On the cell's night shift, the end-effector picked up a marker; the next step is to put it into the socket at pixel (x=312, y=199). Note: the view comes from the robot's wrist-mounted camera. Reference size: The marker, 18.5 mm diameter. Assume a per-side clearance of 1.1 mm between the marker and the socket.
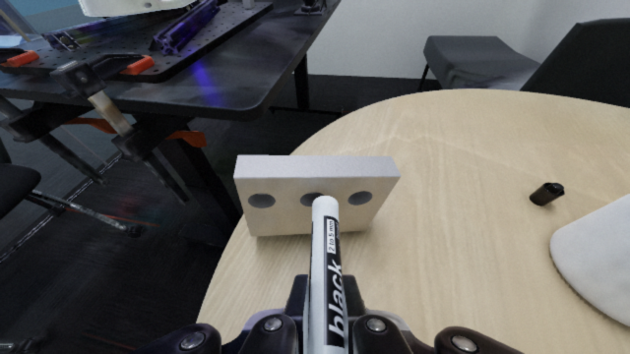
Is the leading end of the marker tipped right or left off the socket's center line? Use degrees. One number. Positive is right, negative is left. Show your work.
Leading end at (325, 204)
50 mm back along its center line: (325, 273)
If it were straight, that would be at (337, 279)
The difference has a component of 11.3 px left
At about 1.83 px/mm, that's 11.3 / 1.83 = 6.2 mm
Its rear end leans asin(6.2 / 50) = 7° that way, so its leading end points right
Answer: +7

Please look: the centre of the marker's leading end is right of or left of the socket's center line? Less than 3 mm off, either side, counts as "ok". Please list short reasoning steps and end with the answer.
Leading end at (325, 204), socket at (312, 199)
Gap along the axis ≈ 12.9 mm
Pushed straight in, it lands at (322, 190)
Its miss has a component of 11.3 px right
Scale that way ≈ 1.28 px/mm
Offset = 11.3 / 1.28 = 8.8 mm
Answer: right

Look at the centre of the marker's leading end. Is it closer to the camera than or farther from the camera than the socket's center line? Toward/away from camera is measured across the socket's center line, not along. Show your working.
Leading end at (325, 204), socket at (312, 199)
Gap along the axis ≈ 12.9 mm
Pushed straight in, it lands at (322, 190)
Its miss has a component of 8.1 px closer to the camera
Scale that way ≈ 0.73 px/mm
Offset = 8.1 / 0.73 = 11.1 mm
Answer: closer

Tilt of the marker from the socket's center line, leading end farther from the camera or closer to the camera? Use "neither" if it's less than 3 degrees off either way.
farther

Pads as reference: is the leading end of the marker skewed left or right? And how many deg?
right, 1 degree
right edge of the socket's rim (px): (325, 197)
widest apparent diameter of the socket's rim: 26 px
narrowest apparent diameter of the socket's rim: 14 px
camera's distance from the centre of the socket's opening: 16.4 cm
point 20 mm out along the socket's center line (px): (315, 222)
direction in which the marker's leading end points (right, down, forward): [0.04, -0.63, 0.78]
